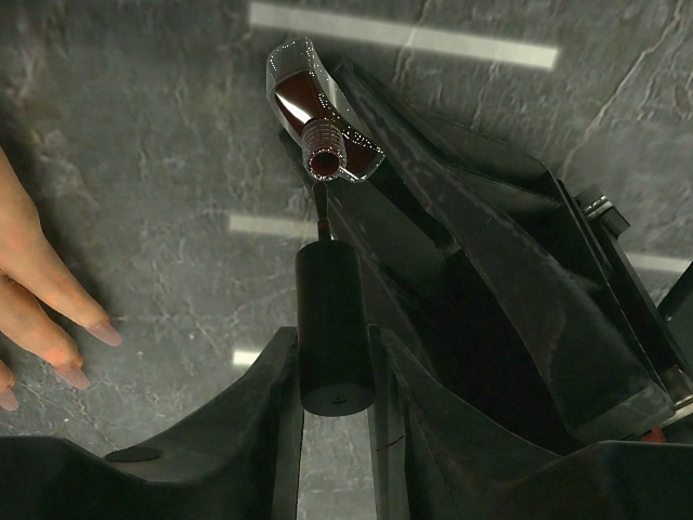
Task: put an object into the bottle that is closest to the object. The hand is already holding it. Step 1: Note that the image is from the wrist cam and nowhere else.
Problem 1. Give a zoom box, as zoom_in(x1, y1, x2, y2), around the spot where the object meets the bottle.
zoom_in(220, 140, 370, 290)
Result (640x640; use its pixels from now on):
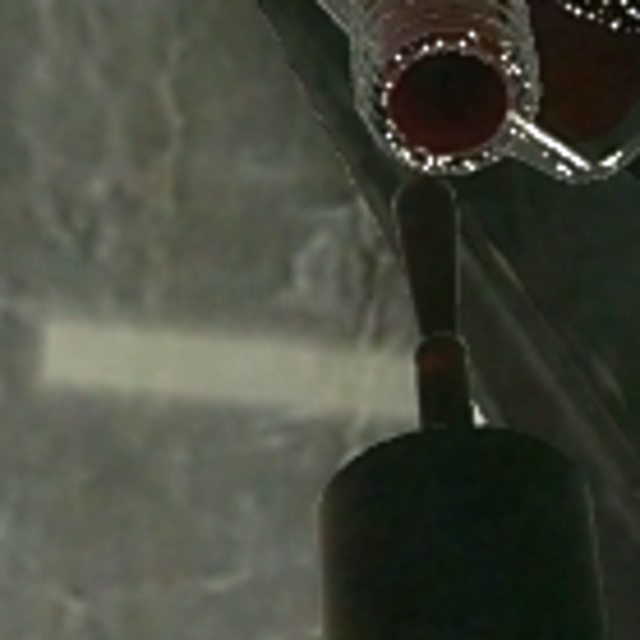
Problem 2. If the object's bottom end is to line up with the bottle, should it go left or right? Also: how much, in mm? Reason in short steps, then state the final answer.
Leading end at (424, 191), bottle at (448, 103)
Gap along the axis ≈ 9.3 mm
Pushed straight in, it lands at (419, 108)
Its miss has a component of 29.5 px left
Scale that way ≈ 15.79 px/mm
Offset = 29.5 / 15.79 = 1.9 mm
So: right, 1.9 mm
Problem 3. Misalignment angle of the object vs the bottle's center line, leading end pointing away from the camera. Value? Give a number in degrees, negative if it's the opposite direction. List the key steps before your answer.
If it were straight, the object would be seen about 34° from end-on
It's seen about 45° from end-on
Its tail end leans 45 - 34 = 11° farther from the camera, so its leading end points closer to the camera
So: -11
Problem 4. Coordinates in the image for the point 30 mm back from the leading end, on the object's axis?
(457, 585)
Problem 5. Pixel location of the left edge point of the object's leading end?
(392, 194)
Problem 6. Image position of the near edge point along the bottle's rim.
(445, 53)
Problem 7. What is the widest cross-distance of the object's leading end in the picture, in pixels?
63 px
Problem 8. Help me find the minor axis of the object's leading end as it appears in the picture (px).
45 px
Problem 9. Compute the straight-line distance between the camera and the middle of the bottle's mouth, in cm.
17.1 cm
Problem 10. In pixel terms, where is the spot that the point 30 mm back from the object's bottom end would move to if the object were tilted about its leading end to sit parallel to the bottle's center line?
(442, 517)
